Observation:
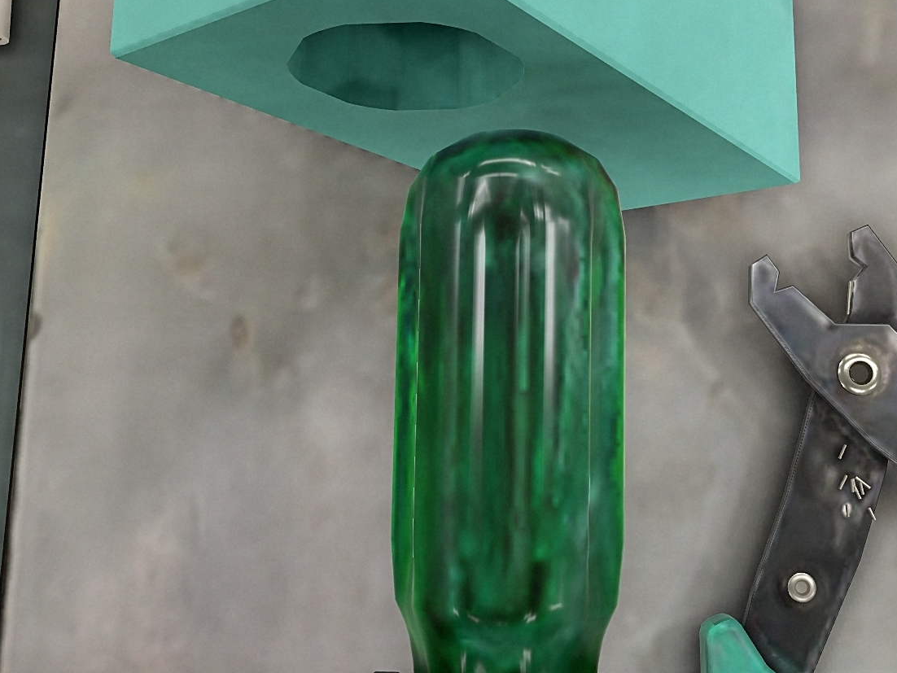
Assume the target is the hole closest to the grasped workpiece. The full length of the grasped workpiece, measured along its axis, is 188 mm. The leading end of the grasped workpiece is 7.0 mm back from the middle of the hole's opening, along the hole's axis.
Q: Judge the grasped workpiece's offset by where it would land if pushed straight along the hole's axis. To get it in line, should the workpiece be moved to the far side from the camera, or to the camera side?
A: To the camera side, 1 mm.
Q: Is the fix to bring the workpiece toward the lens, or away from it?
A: Toward the lens, 1 mm.
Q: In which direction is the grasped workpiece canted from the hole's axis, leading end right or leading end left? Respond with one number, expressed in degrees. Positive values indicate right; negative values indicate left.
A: 0
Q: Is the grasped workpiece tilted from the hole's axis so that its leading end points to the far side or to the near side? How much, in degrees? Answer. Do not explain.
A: Near side, 1°
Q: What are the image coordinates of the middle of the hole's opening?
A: (406, 71)
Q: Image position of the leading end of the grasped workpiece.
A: (513, 139)
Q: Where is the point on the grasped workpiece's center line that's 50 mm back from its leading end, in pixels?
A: (507, 619)
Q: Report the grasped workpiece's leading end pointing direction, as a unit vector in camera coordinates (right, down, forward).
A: [0.01, -0.99, 0.17]
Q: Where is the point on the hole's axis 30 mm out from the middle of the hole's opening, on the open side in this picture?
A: (398, 347)
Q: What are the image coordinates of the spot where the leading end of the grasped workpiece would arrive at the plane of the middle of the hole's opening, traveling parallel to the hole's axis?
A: (514, 78)
